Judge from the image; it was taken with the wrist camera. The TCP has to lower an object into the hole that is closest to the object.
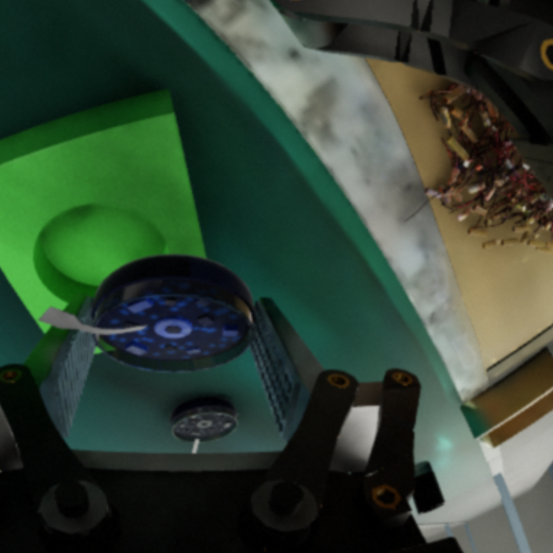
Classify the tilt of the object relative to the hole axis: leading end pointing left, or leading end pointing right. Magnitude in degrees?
right, 4 deg

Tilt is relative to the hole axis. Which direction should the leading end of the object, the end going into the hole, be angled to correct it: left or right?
left

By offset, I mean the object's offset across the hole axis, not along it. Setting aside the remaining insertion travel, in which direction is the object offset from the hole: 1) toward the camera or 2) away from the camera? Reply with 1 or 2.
1

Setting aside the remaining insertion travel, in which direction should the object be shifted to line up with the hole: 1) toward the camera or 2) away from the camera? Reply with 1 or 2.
2

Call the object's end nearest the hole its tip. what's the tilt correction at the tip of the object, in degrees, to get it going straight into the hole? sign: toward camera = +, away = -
-12°
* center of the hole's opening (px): [100, 262]
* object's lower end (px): [173, 297]
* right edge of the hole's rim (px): [169, 262]
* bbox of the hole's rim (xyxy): [33, 204, 169, 310]
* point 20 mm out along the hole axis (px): [97, 291]
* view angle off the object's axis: 56 deg
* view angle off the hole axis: 40 deg
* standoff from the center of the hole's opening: 32 mm
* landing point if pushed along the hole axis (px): [168, 250]
